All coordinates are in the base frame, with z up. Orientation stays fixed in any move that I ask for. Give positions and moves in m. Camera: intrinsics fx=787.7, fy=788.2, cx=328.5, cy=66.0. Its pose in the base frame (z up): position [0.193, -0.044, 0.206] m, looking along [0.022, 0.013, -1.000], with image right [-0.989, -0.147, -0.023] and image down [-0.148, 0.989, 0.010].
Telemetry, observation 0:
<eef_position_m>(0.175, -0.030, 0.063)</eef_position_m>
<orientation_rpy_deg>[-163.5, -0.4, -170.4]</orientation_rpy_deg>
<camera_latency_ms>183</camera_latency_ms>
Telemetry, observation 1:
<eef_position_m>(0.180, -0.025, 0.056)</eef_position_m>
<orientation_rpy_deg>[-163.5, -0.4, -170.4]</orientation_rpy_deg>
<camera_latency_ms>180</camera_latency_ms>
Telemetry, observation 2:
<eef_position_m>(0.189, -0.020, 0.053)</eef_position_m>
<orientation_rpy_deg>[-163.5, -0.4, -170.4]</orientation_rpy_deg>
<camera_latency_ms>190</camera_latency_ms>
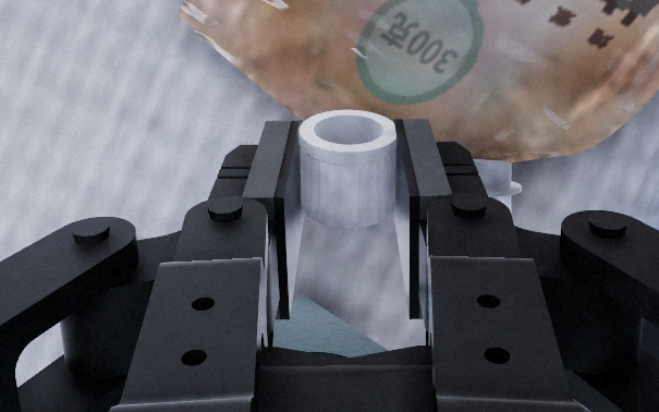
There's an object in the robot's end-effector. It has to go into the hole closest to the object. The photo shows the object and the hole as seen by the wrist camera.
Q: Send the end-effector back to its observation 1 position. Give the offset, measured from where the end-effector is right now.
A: (-0.009, -0.005, 0.003)
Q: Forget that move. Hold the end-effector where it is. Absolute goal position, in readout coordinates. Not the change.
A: (0.189, -0.020, 0.053)
